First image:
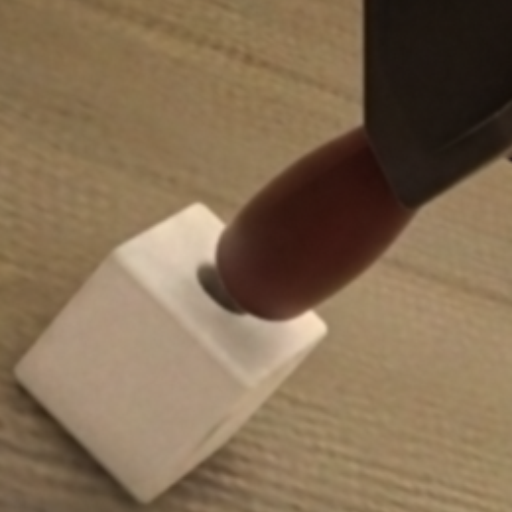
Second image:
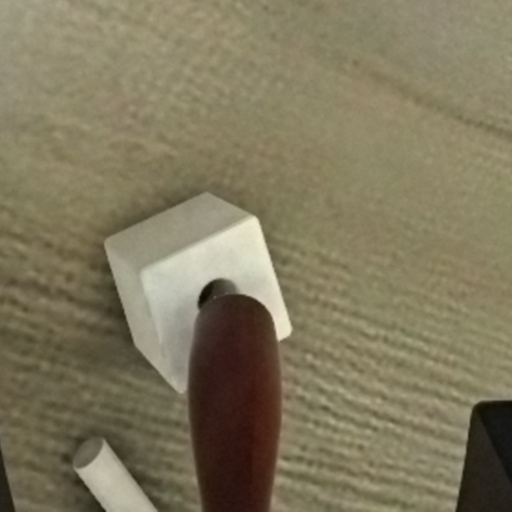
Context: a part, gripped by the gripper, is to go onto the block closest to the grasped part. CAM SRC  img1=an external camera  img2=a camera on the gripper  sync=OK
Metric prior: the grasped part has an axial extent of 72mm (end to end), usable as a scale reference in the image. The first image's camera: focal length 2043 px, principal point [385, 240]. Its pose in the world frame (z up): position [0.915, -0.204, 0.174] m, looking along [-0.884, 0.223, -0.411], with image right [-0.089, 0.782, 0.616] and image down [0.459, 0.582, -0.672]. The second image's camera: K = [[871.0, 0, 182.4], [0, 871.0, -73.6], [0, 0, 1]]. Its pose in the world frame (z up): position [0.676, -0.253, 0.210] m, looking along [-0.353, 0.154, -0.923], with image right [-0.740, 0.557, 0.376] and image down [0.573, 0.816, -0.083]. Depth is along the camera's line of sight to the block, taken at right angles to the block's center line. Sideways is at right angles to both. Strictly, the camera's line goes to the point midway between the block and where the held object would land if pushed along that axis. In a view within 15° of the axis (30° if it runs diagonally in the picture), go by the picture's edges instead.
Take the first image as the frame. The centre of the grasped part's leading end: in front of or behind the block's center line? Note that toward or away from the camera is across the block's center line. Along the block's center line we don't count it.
in front

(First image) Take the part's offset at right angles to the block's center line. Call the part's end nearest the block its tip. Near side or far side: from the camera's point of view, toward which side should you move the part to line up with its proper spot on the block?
Far side

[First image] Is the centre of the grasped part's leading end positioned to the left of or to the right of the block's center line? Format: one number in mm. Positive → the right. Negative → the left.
2

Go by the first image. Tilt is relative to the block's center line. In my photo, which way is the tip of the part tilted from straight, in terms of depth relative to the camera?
Away from the camera
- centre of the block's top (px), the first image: [227, 288]
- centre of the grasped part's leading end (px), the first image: [265, 268]
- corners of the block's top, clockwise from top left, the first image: [113, 245], [200, 197], [333, 327], [257, 388]
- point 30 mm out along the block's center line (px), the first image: [349, 149]
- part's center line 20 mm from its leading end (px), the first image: [330, 217]
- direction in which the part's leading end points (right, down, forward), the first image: [-0.50, 0.37, 0.79]
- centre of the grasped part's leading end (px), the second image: [234, 327]
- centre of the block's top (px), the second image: [220, 304]
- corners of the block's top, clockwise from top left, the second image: [139, 271], [258, 214], [295, 334], [179, 399]
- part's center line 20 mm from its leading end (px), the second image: [237, 396]
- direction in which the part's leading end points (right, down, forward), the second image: [0.03, -0.20, 0.98]
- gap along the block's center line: 7 mm
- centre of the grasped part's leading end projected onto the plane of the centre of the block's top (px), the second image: [219, 316]
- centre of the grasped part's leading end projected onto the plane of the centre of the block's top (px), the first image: [236, 301]

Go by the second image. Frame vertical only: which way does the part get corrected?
Toward the top

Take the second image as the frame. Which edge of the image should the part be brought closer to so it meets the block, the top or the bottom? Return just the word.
top
